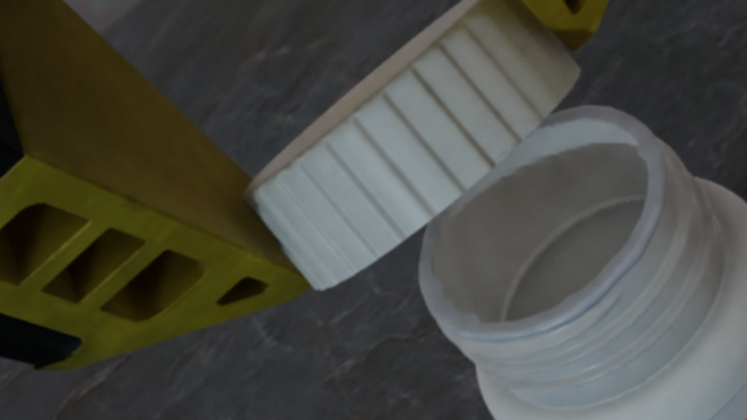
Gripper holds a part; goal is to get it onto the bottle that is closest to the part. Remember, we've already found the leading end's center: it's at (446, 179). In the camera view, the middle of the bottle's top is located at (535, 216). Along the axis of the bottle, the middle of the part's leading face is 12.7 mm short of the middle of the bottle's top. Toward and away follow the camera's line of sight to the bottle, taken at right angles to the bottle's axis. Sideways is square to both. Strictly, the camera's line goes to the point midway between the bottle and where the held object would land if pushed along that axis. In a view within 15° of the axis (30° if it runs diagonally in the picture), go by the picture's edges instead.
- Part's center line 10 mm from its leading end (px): (393, 116)
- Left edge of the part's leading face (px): (315, 288)
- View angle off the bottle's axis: 51°
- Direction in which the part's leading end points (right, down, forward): [0.64, 0.76, 0.11]
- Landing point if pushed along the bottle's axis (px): (501, 238)
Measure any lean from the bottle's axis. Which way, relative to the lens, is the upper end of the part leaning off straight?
Away from the lens
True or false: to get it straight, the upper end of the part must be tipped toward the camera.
True
